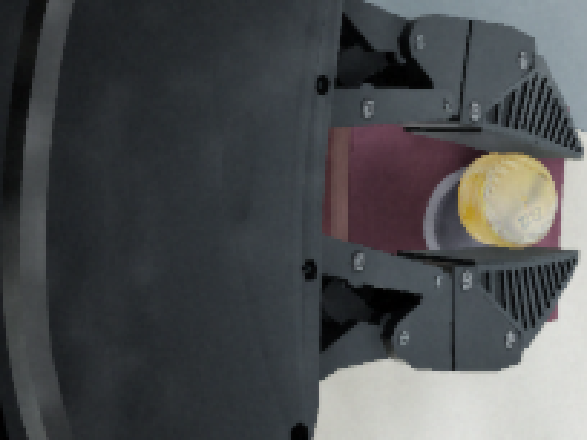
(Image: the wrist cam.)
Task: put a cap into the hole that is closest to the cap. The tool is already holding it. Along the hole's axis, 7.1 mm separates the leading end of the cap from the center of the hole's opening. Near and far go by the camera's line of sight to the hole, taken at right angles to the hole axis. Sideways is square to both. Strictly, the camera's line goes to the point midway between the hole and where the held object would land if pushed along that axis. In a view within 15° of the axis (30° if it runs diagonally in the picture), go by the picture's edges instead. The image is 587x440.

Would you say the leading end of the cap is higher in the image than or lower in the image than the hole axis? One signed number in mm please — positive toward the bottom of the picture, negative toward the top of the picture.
-10.0
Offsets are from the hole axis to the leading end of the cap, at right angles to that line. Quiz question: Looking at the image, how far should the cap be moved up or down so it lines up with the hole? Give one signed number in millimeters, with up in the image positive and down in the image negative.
-10.0 mm
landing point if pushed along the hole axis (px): (486, 195)
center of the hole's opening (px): (477, 222)
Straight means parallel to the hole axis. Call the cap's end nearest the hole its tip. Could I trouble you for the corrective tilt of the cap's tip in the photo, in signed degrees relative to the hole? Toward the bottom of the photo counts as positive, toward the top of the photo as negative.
-9.6°
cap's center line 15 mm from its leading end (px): (519, 201)
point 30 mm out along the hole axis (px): (518, 243)
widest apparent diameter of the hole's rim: 94 px
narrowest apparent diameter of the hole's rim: 82 px
